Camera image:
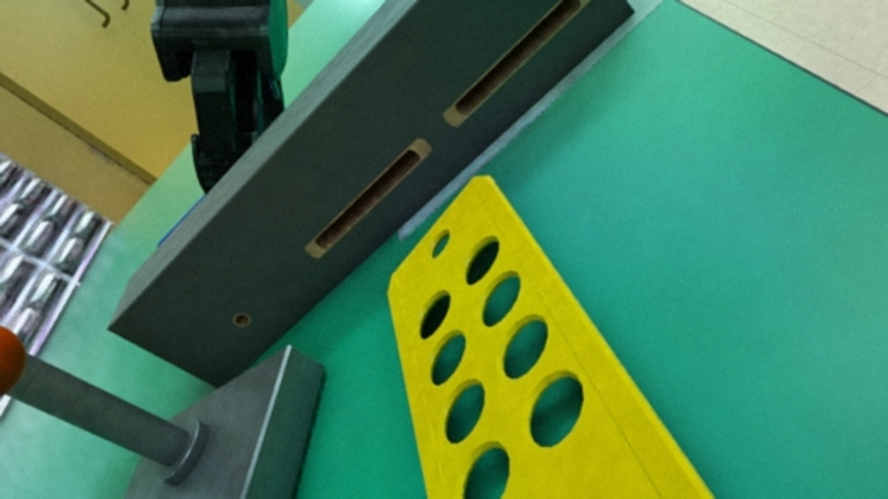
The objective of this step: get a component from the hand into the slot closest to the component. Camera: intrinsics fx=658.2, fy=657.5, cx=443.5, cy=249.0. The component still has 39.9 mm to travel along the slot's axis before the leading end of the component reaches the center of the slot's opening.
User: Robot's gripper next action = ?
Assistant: Swing the component's rear end 3° left and 7° farther from the camera, pivoting on its leading end. Roll it 6° clockwise, as seen from its rear end. Move the component 0.0233 m left and 0.0082 m farther from the camera. Then slide it straight in.
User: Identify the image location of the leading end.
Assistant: (434, 228)
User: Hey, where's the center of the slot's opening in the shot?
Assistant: (366, 201)
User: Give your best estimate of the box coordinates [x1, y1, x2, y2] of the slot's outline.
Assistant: [312, 147, 422, 250]
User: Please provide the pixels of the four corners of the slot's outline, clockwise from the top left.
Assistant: (312, 241), (410, 147), (422, 158), (325, 250)
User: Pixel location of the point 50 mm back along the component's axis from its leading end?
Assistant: (464, 303)
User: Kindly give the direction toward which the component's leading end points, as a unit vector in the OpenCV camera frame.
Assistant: [-0.17, -0.44, 0.88]
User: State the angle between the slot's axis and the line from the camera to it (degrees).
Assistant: 29°
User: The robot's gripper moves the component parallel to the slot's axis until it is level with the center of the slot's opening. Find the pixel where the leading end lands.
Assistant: (422, 175)
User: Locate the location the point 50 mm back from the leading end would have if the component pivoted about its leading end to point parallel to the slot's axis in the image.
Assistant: (455, 323)
